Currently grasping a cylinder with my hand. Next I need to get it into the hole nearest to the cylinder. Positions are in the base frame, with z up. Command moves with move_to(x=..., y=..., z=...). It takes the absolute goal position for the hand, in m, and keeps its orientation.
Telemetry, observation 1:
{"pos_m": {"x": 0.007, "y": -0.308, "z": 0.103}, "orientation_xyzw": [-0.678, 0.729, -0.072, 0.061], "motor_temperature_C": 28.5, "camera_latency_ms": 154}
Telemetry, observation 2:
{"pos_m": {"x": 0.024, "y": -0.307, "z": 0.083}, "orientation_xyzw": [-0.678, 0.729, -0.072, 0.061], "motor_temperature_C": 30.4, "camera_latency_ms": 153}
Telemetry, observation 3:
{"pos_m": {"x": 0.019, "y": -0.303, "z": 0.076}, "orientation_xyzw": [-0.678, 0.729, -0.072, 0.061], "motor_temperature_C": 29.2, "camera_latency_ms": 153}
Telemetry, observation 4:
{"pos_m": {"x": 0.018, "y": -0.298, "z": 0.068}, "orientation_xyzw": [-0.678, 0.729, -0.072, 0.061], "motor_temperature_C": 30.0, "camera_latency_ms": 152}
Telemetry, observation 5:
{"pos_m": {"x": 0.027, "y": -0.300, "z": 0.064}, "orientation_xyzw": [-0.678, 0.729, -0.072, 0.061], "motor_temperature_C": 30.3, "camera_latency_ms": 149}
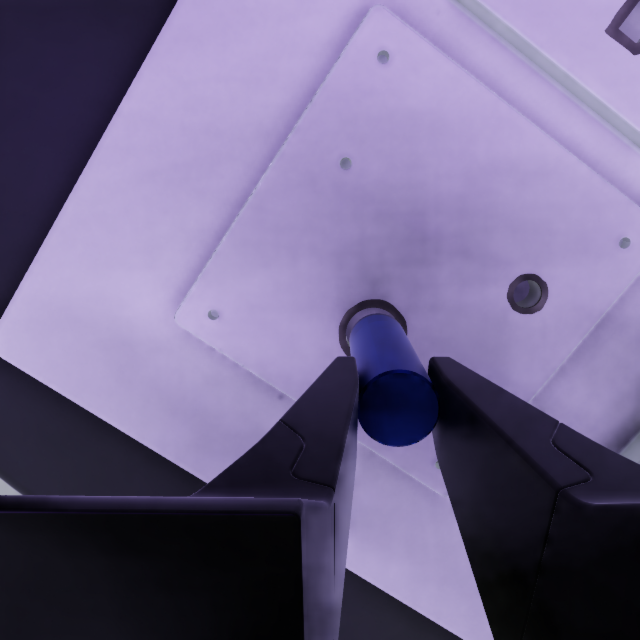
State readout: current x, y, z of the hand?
{"x": 0.027, "y": -0.300, "z": 0.064}

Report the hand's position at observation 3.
{"x": 0.019, "y": -0.303, "z": 0.076}
